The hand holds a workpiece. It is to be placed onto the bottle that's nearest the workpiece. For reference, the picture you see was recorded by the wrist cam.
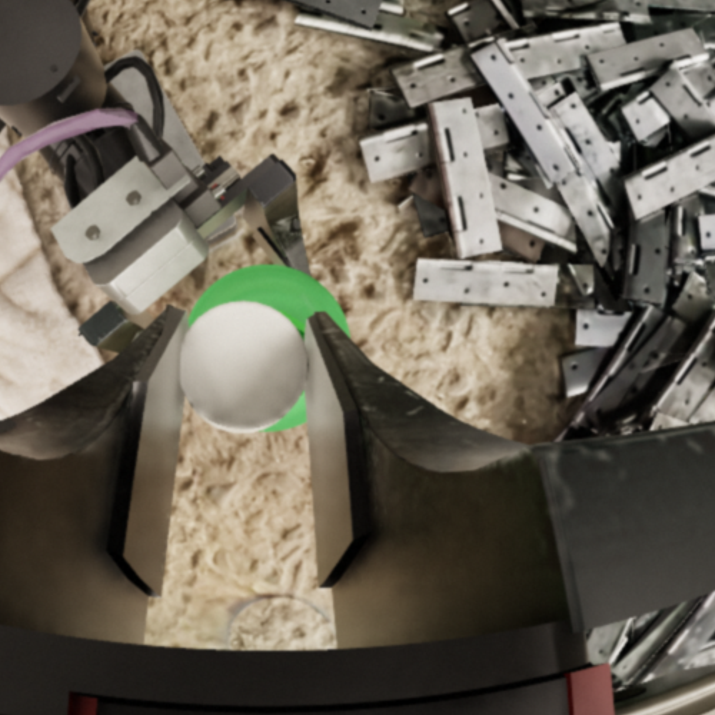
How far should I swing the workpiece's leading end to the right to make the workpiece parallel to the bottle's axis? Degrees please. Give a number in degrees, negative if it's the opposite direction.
3

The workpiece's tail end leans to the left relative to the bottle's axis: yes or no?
No

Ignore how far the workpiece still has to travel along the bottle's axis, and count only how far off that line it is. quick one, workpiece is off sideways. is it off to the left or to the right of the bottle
to the left

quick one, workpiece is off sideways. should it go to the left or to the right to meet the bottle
to the right

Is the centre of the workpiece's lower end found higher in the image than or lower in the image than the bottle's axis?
Lower

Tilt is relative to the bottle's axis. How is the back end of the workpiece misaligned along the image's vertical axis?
Tilted up

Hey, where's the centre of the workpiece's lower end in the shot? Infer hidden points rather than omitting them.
[241, 374]

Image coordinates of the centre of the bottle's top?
[273, 357]

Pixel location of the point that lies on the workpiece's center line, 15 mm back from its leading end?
[243, 363]

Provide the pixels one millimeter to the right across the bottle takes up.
3.9

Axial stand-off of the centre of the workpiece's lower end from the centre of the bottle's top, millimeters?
Unclear from nearly end-on: probably 0 to 16 mm. A look from the side would settle it.

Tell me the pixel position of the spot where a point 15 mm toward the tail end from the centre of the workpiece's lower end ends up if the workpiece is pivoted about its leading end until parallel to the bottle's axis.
[239, 378]

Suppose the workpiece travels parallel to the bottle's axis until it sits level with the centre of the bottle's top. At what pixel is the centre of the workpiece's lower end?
[242, 372]
